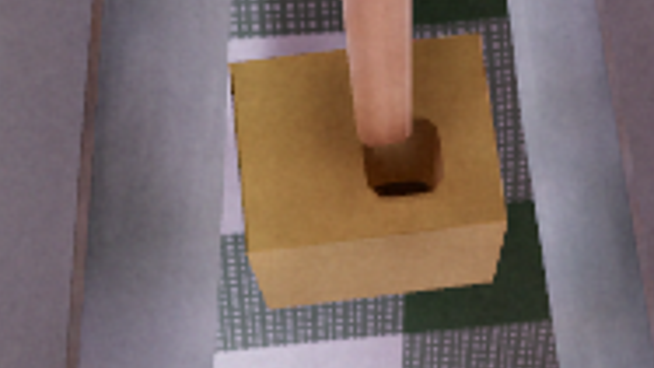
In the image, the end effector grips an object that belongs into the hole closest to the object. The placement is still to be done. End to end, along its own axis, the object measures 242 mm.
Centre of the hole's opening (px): (402, 156)
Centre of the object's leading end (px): (382, 120)
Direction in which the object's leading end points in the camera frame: [0.02, 0.37, 0.93]

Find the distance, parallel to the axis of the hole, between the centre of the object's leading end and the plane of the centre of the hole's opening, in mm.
Can't tell exactly when looking along the axis: about 0 to 17 mm. A look from the side would settle it.
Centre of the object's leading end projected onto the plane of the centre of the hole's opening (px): (383, 126)
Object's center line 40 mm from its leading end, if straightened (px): (378, 11)

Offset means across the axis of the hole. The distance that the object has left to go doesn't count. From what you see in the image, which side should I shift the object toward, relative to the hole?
The right

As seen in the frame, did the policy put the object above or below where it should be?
Above

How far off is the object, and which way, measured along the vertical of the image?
3.5 mm toward the top
